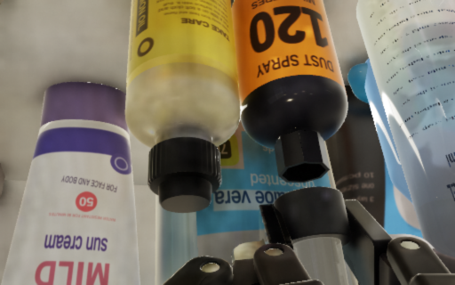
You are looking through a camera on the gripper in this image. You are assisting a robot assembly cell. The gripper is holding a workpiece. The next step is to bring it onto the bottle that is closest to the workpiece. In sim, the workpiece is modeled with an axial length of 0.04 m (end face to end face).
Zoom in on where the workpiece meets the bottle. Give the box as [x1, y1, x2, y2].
[190, 55, 420, 285]
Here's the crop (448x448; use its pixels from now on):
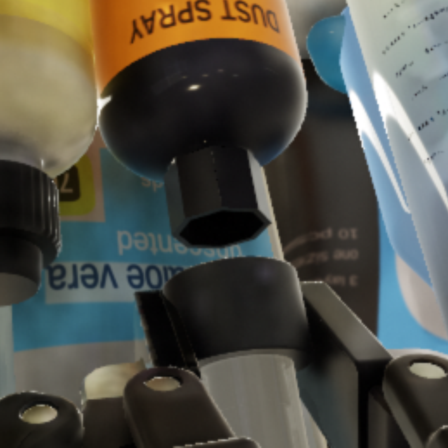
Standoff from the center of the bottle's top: 14 mm
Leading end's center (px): (228, 281)
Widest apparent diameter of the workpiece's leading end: 135 px
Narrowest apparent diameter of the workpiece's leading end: 47 px
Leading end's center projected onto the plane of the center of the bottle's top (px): (216, 216)
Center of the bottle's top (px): (221, 229)
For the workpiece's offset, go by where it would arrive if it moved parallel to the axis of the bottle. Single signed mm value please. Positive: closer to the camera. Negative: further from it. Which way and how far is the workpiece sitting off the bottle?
7
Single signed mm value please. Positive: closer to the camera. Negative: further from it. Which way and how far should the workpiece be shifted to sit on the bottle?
-7
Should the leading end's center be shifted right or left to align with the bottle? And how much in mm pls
0 mm
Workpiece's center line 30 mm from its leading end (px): (257, 440)
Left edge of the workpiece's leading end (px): (162, 291)
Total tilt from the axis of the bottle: 1 degree
